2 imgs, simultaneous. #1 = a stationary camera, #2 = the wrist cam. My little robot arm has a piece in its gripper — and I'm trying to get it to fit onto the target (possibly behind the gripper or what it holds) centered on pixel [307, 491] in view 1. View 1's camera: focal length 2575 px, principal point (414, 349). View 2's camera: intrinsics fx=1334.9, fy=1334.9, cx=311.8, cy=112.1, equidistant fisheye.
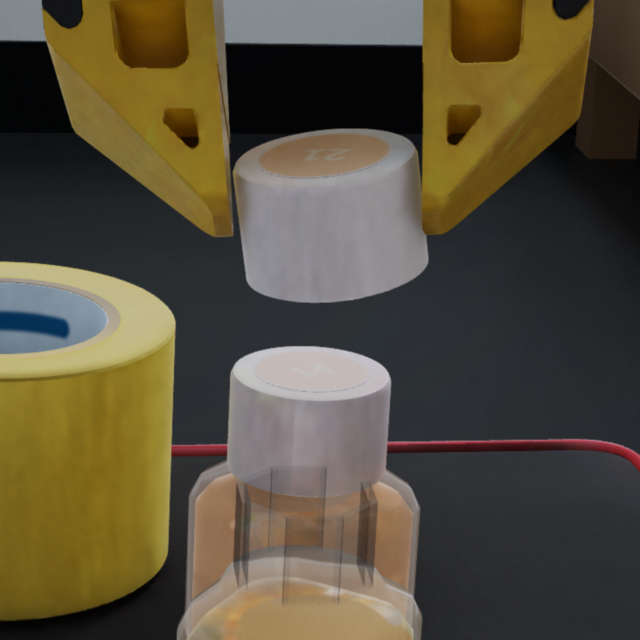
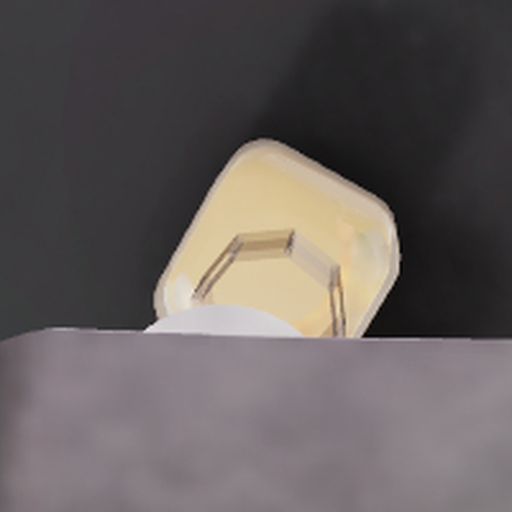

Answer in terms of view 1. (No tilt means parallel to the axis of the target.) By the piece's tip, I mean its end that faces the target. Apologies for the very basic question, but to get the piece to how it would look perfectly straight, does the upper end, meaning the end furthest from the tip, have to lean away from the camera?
Yes

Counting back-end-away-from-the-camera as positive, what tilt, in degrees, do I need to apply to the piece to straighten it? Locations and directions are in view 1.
3 degrees

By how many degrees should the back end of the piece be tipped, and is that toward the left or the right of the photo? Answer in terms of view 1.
9°, toward the right.

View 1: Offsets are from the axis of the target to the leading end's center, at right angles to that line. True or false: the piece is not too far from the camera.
False

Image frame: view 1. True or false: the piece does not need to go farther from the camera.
True

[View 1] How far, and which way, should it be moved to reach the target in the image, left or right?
2.9 mm left

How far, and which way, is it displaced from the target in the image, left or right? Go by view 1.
2.9 mm right

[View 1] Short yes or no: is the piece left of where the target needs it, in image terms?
No
